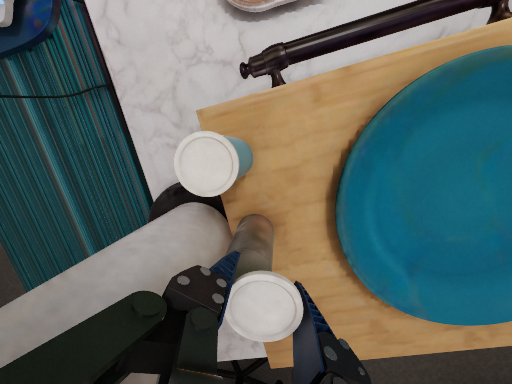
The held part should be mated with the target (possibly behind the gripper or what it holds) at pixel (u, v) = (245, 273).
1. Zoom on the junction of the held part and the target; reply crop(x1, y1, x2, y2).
crop(180, 200, 360, 380)
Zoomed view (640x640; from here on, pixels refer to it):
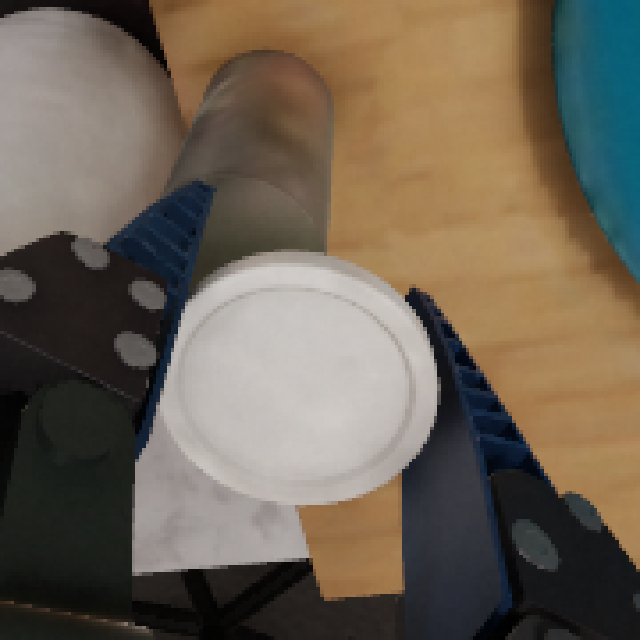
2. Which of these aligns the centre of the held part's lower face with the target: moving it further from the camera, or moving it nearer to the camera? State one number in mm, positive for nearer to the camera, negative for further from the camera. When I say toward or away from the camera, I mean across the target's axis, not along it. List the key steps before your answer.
Leading end at (296, 368), target at (233, 261)
Gap along the axis ≈ 37.5 mm
Pushed straight on, it lands at (308, 232)
Its miss has a component of 41.8 px nearer to the camera
Scale that way ≈ 4.32 px/mm
Offset = 41.8 / 4.32 = 9.7 mm
Answer: -9.7
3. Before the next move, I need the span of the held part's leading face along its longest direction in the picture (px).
273
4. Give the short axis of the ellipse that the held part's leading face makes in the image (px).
229
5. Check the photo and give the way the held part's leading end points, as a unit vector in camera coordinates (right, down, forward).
[0.09, -0.22, 0.97]
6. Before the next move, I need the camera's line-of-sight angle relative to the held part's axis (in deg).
41
